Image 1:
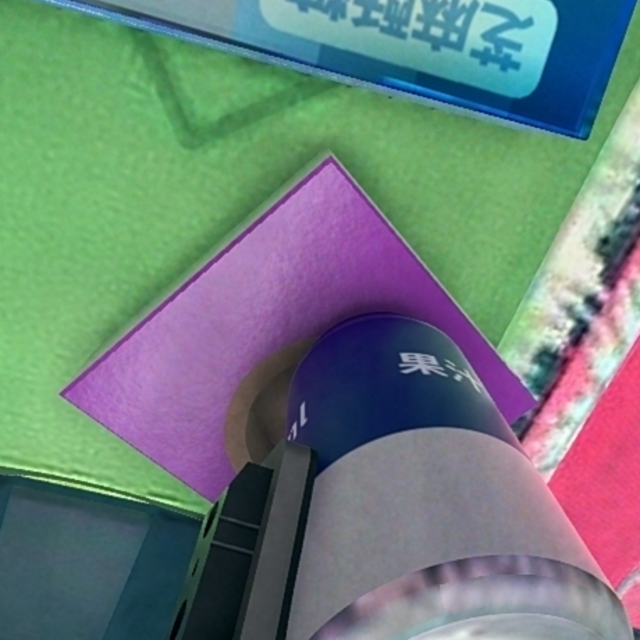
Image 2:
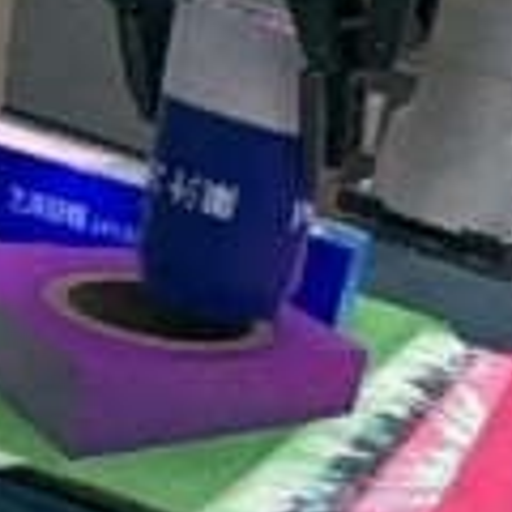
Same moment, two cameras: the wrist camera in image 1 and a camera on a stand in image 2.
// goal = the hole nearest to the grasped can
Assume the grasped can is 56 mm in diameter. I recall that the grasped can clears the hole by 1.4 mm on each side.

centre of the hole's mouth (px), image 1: (336, 432)
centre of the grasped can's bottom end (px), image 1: (377, 382)
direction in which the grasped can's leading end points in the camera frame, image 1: [-0.17, -0.36, 0.92]
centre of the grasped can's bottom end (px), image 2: (213, 297)
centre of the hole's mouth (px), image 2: (164, 309)
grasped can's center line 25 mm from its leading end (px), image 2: (226, 231)
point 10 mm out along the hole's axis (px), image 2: (169, 281)
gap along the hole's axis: 2.3 mm
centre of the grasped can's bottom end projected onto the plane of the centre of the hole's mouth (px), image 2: (212, 302)
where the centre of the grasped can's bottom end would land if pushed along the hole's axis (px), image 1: (376, 378)
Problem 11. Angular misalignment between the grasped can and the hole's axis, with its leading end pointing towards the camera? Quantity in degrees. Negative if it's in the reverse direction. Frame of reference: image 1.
-0.4
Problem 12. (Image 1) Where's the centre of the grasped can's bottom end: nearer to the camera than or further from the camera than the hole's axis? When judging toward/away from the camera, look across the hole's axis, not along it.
nearer
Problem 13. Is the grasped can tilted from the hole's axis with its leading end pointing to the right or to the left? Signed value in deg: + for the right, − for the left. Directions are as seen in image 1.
-0.3
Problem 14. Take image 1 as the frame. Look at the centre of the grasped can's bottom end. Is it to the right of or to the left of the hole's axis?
right
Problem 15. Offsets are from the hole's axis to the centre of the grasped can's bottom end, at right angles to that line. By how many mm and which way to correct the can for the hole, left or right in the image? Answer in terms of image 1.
15.9 mm left
